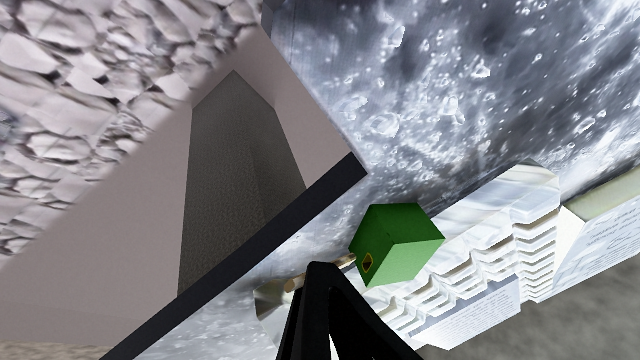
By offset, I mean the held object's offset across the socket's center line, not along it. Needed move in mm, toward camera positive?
-6 mm
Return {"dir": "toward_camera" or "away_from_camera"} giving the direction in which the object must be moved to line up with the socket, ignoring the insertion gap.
{"dir": "away_from_camera"}
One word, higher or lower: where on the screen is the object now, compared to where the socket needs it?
higher
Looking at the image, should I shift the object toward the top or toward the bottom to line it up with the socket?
Shift it toward the bottom of the image.
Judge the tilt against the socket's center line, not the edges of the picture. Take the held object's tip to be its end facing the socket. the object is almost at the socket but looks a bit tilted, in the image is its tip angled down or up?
its tip is angled up.
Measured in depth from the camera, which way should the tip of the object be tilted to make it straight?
Toward the camera
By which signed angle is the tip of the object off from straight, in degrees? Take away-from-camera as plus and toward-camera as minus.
+19.8°
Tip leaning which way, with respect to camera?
Away from the camera.
